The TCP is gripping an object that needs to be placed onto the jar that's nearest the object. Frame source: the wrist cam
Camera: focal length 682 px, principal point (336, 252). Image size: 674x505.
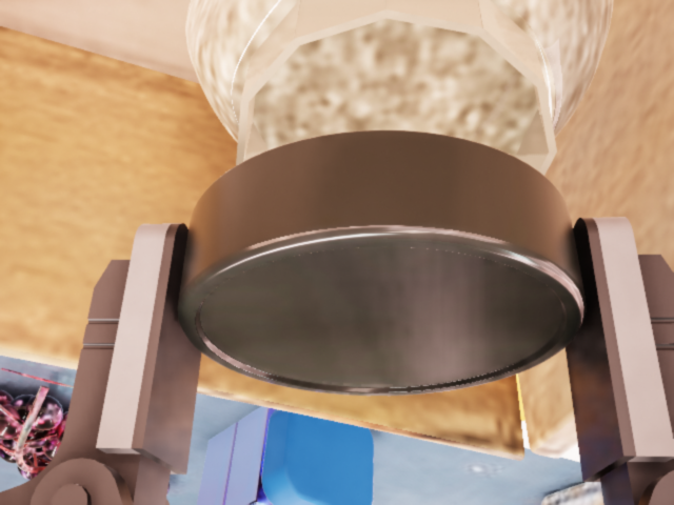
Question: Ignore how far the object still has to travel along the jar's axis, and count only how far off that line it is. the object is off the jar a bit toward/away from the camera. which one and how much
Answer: away, 7.0 mm
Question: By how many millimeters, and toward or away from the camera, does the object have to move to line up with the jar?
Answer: 7.0 mm toward the camera.
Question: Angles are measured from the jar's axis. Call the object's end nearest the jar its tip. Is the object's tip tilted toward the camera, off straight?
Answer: Yes.
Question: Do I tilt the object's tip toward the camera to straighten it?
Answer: No.
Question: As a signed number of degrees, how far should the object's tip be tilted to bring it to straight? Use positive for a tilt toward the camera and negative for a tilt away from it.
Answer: -13°
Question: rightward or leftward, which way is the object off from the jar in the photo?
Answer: leftward
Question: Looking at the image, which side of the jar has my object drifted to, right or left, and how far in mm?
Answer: Left, 2.7 mm
